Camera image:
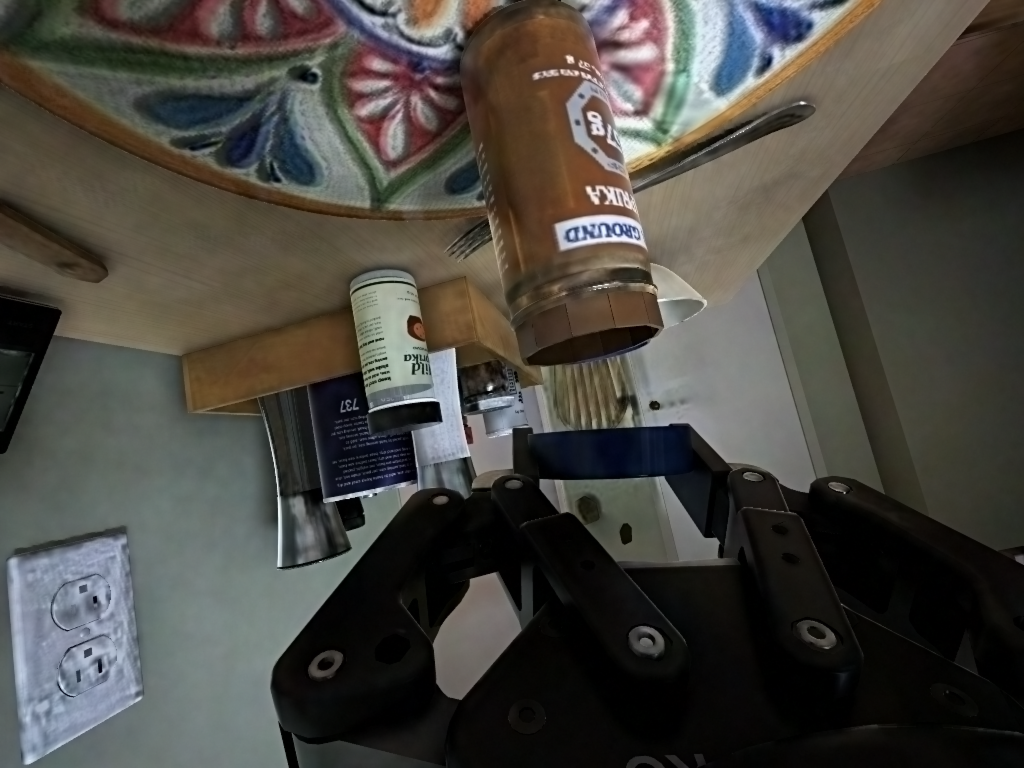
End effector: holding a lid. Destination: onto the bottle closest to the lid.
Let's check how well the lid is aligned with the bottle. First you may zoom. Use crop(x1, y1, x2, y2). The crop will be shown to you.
crop(480, 270, 740, 530)
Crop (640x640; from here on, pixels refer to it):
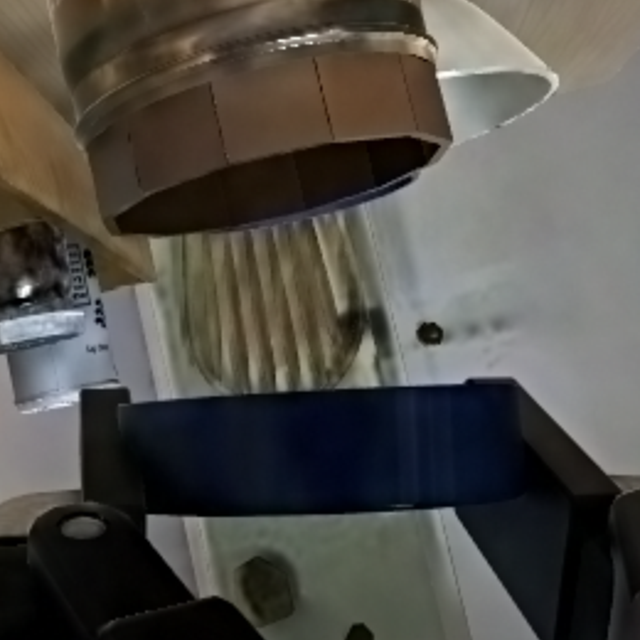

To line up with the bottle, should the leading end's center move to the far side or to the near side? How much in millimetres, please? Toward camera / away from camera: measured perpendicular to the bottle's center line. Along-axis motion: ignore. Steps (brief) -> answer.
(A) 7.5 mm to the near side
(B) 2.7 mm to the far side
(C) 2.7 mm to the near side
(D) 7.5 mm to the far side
Leading end at (311, 396), bottle at (273, 193)
Gap along the axis ≈ 25.9 mm
Pushed straight on, it lands at (267, 204)
Its miss has a component of 9.5 px to the far side
Scale that way ≈ 1.27 px/mm
Offset = 9.5 / 1.27 = 7.5 mm
Answer: A

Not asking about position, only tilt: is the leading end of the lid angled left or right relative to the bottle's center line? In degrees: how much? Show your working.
Leading end at (311, 396)
10 mm back along its center line: (317, 473)
If it were straight, that would be at (329, 472)
The difference has a component of 11.8 px left
At about 7.86 px/mm, that's 11.8 / 7.86 = 1.5 mm
Its back end leans asin(1.5 / 10) = 9° that way, so its leading end points right
Answer: 9° right
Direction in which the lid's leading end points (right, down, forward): [-0.05, -0.99, 0.13]
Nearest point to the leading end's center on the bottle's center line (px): (319, 394)
